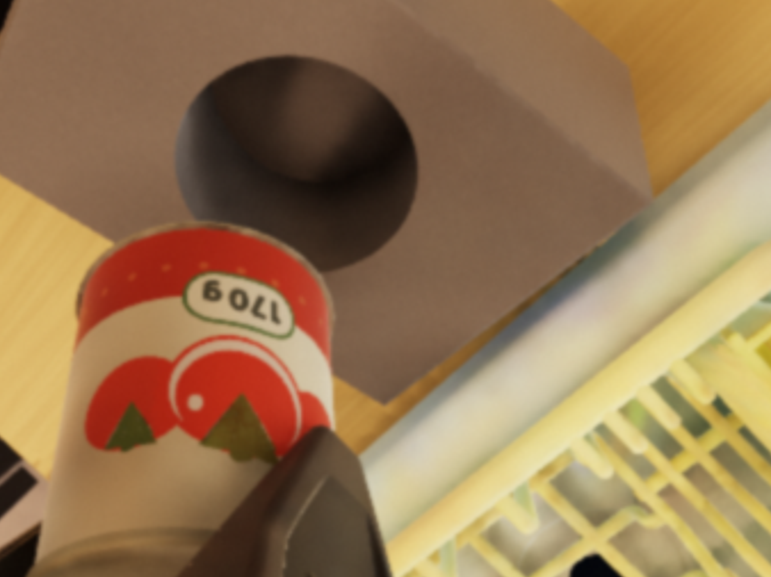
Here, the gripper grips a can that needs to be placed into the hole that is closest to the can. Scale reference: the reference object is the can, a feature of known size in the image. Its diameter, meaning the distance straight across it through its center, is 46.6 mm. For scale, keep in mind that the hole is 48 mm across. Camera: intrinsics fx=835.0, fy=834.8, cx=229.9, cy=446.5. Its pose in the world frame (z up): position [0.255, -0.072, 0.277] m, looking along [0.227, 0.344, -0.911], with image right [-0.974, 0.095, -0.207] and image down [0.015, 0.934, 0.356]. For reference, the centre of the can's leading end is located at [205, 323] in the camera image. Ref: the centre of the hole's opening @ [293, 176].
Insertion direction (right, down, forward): [0.20, -0.77, 0.61]
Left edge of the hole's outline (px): [175, 140]
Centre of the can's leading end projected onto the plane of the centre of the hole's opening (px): [240, 210]
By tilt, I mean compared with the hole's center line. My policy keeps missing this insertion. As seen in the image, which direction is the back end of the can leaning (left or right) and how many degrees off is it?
Right, 10 degrees
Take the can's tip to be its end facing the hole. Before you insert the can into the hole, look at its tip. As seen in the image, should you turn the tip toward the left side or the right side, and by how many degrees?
The right side, 10 degrees
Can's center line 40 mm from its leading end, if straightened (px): [148, 500]
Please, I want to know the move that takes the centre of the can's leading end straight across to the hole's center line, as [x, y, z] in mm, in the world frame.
[-11.9, -6.0, 4.3]
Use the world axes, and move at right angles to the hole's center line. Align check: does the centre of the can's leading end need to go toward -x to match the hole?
Yes
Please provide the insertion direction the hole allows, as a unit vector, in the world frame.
[-0.07, -0.49, -0.87]
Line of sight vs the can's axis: 47 deg
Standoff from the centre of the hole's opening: 34.3 mm
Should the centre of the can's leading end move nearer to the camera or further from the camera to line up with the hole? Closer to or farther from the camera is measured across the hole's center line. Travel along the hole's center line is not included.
Nearer
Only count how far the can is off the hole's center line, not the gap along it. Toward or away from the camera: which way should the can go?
Toward the camera
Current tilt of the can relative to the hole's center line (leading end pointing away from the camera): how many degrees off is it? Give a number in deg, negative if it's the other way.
-1
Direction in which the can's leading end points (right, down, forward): [0.03, -0.82, 0.57]
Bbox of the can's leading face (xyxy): [76, 221, 334, 402]
